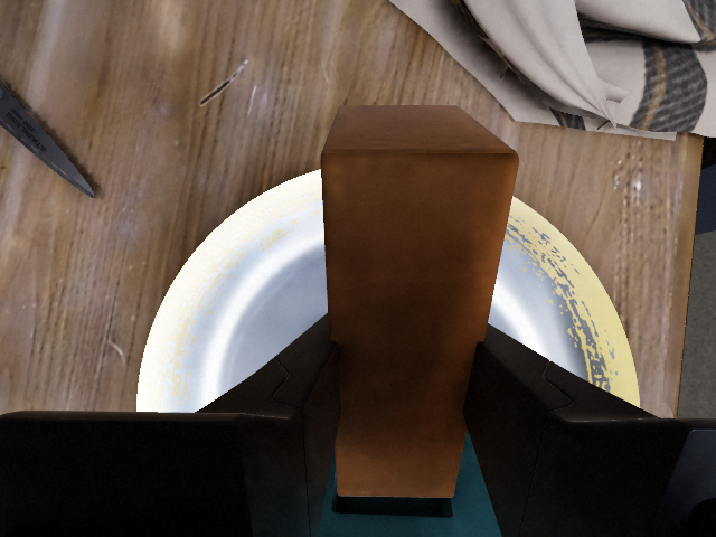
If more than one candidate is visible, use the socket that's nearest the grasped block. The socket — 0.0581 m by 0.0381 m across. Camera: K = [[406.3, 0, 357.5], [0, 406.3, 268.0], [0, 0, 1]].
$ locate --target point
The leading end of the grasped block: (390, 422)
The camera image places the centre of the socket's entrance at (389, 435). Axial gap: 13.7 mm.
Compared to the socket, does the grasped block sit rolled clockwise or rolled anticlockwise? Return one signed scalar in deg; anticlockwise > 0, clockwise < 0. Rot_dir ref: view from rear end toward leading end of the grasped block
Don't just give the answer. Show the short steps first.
Across its leading end, its midline runs from (341, 422) to (439, 423)
Matched to the socket, that would run from (341, 421) to (439, 424)
So it's rolled about 1° anticlockwise
Answer: 1

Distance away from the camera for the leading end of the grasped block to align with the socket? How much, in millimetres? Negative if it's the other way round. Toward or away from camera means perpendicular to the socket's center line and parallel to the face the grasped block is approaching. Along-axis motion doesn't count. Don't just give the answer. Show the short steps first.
Leading end at (390, 422), socket at (389, 435)
Gap along the axis ≈ 13.7 mm
Pushed straight in, it lands at (388, 448)
Its miss has a component of 12.4 px nearer to the camera
Scale that way ≈ 2.34 px/mm
Offset = 12.4 / 2.34 = 5.3 mm
Answer: 5.3

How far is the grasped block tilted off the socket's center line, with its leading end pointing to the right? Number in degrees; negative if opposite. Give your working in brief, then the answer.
Leading end at (390, 422)
50 mm back along its center line: (396, 304)
If it were straight, that would be at (397, 303)
The difference has a component of 0.9 px to the left
At about 3.53 px/mm, that's 0.9 / 3.53 = 0.3 mm
Its rear end leans asin(0.3 / 50) = 0° that way
Answer: 0
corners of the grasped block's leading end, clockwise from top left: (345, 367), (429, 368), (453, 500), (336, 498)
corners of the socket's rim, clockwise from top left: (344, 377), (431, 380), (453, 517), (331, 512)
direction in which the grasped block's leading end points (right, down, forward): [0.00, 0.86, 0.50]
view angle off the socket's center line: 38 degrees
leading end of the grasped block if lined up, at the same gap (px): (391, 410)
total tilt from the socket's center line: 1 degree
